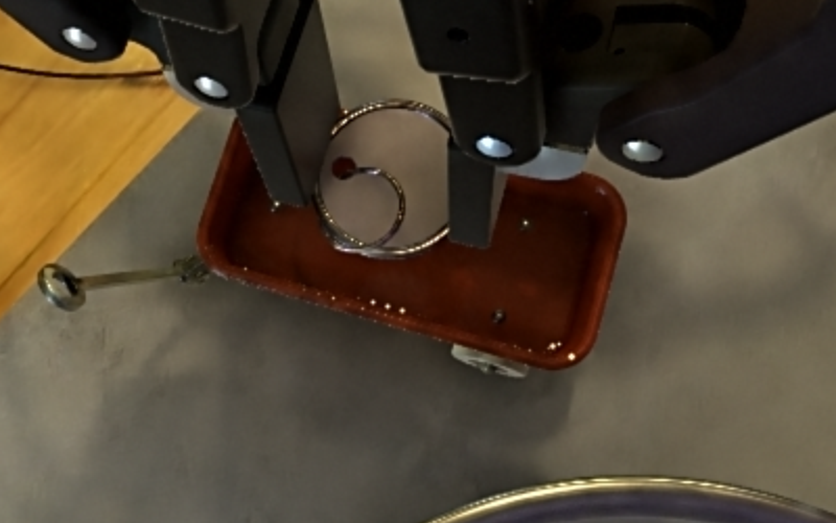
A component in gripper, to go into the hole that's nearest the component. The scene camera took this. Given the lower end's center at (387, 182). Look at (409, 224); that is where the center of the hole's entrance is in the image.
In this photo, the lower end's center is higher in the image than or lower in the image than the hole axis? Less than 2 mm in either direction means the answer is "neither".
lower
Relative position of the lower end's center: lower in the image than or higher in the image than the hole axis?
lower
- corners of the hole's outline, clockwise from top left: (252, 94), (623, 192), (577, 365), (199, 257)
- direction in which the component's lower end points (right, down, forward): [0.12, 0.29, 0.95]
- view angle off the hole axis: 14°
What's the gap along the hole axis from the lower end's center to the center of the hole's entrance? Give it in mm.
Can't tell exactly when looking along the axis: probably 54 to 78 mm. A side view would help.
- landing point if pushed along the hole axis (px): (391, 253)
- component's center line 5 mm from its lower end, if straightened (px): (387, 174)
